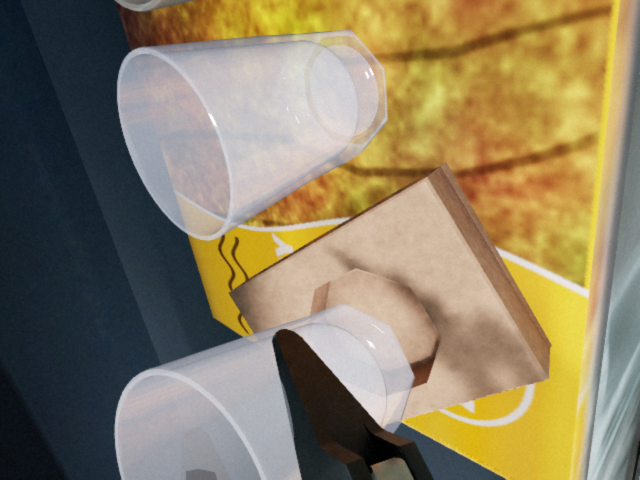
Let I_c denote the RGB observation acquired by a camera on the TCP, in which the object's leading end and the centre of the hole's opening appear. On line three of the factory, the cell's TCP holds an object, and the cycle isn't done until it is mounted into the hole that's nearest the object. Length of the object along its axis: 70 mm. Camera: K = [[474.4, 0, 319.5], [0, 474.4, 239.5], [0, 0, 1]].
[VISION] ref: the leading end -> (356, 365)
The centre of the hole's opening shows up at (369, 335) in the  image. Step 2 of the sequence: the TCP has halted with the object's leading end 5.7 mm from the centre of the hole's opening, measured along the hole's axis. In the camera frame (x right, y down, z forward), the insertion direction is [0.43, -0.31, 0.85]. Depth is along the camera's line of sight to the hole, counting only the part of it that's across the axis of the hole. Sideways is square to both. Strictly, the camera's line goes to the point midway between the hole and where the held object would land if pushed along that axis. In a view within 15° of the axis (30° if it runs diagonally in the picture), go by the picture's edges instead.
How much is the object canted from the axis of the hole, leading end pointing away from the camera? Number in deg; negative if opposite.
+2

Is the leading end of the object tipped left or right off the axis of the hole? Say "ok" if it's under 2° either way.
right

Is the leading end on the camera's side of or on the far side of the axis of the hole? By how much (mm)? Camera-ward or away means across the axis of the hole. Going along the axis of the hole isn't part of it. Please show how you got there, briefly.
Leading end at (356, 365), hole at (369, 335)
Gap along the axis ≈ 5.7 mm
Pushed straight in, it lands at (362, 356)
Its miss has a component of 21.6 px away from the camera
Scale that way ≈ 2.42 px/mm
Offset = 21.6 / 2.42 = 8.9 mm
Answer: far side, 8.9 mm
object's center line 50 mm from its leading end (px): (250, 441)
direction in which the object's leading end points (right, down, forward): [0.57, -0.15, 0.80]
